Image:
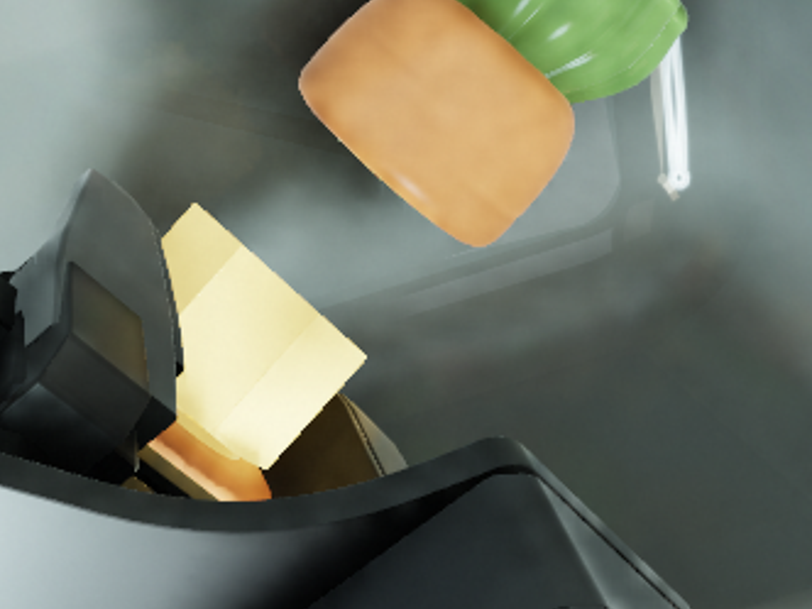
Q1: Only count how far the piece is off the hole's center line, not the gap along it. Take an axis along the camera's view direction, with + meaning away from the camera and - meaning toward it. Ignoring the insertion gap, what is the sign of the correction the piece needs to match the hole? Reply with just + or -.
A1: +

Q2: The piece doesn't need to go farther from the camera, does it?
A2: Yes, it does.

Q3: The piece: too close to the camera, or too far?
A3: Too close

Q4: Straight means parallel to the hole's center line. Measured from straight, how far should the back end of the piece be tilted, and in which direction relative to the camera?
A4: 13.6°, away from the camera
